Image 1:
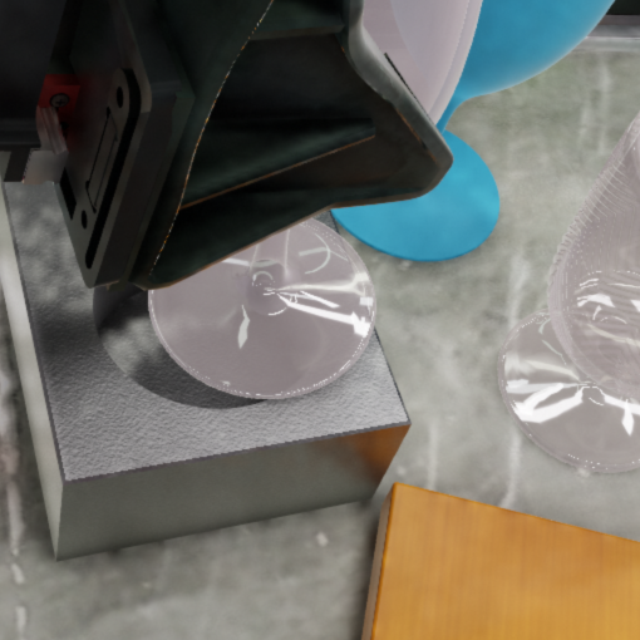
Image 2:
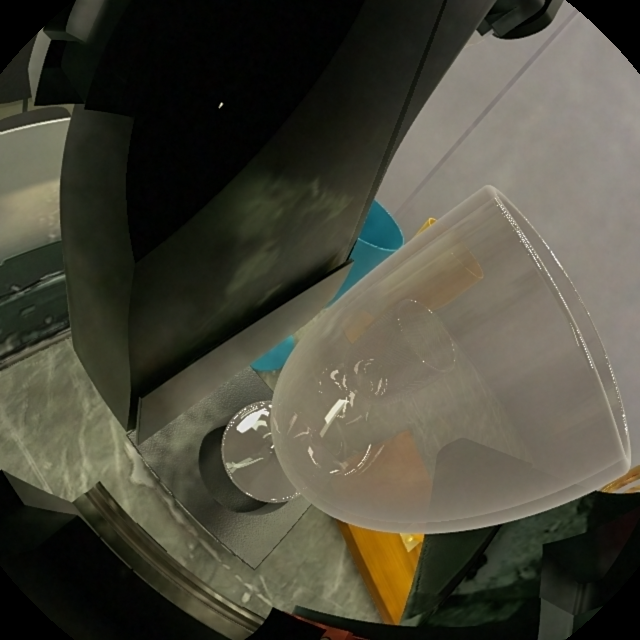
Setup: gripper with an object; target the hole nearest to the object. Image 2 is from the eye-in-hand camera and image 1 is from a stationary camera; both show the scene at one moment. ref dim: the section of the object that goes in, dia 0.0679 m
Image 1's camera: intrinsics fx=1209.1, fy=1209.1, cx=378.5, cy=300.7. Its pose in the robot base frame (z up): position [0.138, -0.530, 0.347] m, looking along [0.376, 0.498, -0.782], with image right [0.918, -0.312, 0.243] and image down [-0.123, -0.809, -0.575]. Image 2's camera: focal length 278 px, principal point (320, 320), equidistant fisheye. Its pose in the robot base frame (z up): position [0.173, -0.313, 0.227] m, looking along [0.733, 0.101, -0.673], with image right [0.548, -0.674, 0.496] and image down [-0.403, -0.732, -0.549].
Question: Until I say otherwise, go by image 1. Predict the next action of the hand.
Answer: Tilt the object's back end 4° to the right and 3° further from the camera, pivoting on its leading end. Shift the object 14.4 mm to the left and 3.5 mm nearer to the camera. Then guide it straight in.

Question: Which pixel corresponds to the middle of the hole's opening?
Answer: (211, 308)

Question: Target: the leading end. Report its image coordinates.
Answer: (263, 300)

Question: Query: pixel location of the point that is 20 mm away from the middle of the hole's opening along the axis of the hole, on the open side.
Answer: (220, 268)

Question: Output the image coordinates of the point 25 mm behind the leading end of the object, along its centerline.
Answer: (271, 252)

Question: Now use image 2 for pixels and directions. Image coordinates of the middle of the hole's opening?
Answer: (252, 462)

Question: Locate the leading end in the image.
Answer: (273, 451)

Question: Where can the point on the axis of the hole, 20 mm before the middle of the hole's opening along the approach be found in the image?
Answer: (262, 459)

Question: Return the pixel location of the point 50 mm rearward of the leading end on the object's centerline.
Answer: (306, 442)

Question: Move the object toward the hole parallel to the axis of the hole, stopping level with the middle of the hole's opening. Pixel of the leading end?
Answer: (270, 452)

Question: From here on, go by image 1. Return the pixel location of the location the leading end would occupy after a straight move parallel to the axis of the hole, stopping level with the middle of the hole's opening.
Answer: (260, 311)
